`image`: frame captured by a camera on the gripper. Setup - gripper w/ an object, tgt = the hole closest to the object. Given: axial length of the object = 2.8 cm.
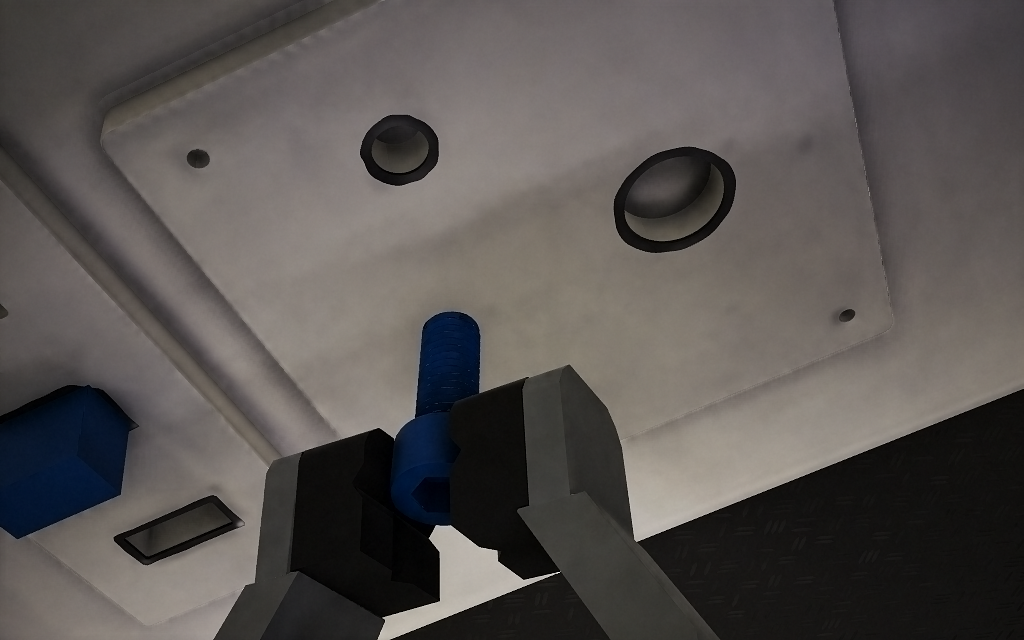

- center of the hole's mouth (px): (400, 150)
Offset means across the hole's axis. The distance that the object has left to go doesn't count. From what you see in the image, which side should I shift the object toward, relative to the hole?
The left
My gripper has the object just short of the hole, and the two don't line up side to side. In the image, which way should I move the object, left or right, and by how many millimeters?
Left, 2.0 mm
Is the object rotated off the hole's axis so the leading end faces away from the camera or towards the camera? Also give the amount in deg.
towards, 1°
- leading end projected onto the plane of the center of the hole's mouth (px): (421, 192)
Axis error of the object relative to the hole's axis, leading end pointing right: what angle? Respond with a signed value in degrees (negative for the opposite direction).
10
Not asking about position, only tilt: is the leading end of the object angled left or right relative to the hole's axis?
right
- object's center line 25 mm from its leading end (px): (443, 475)
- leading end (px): (451, 332)
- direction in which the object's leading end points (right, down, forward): [-0.01, -0.69, 0.73]
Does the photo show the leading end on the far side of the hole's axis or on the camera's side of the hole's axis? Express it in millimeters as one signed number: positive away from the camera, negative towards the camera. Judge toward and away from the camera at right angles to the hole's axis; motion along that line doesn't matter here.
8.6
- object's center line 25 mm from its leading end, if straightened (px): (479, 467)
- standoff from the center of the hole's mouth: 35.0 mm
